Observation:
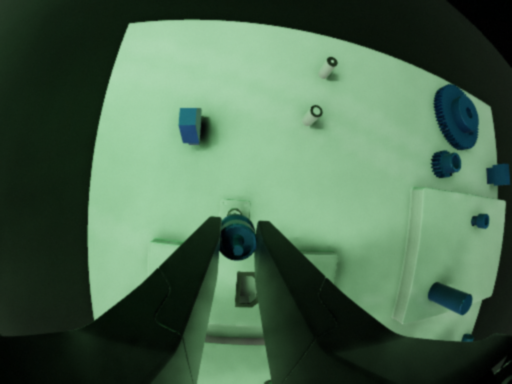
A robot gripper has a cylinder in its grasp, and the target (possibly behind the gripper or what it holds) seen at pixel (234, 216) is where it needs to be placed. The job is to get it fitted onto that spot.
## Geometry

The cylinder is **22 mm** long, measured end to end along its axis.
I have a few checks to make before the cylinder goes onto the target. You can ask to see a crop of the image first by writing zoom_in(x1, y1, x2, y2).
zoom_in(190, 170, 290, 270)
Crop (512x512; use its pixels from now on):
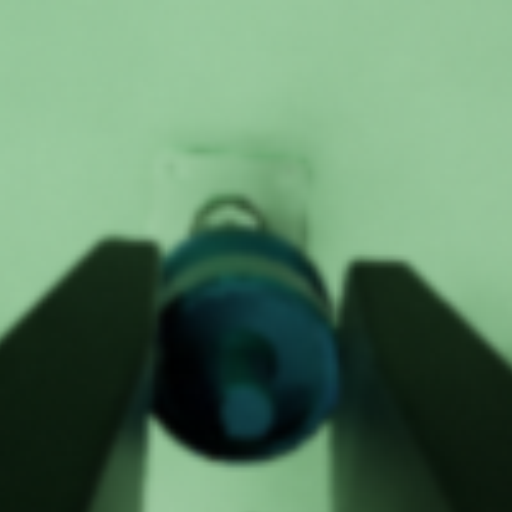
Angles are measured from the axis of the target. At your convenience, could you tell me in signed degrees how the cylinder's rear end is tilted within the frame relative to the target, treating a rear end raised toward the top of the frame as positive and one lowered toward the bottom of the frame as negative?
-7°
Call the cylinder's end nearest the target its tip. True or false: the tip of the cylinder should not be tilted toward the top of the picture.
True
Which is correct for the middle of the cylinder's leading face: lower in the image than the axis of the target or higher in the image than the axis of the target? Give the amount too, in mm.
Lower, 3 mm
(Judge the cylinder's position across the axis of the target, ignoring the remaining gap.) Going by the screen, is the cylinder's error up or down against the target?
The error is down on the screen.
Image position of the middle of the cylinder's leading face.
(236, 313)
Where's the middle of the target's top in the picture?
(229, 239)
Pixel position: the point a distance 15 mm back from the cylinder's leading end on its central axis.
(242, 374)
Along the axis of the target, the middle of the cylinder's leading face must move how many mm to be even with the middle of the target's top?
Can't tell exactly when looking along the axis: probably 29 to 43 mm. A side view would settle it.
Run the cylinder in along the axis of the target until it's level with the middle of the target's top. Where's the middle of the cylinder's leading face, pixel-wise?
(233, 269)
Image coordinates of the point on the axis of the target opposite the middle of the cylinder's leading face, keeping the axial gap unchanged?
(230, 273)
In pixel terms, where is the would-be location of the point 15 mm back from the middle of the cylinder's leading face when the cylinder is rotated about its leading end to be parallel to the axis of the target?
(238, 345)
